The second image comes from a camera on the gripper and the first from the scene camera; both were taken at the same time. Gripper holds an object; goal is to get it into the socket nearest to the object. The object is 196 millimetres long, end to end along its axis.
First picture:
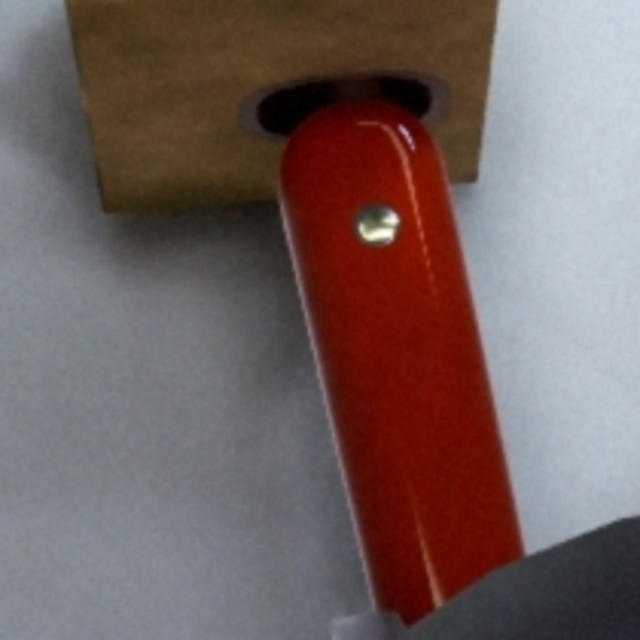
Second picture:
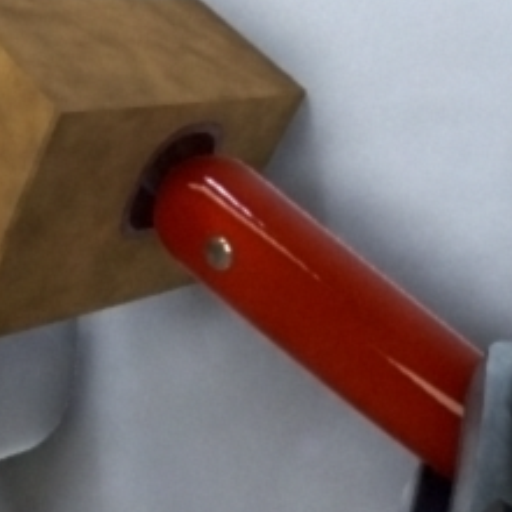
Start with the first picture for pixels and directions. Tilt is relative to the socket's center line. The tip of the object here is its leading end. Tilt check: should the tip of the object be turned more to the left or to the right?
right
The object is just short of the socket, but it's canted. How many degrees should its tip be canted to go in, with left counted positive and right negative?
-6°
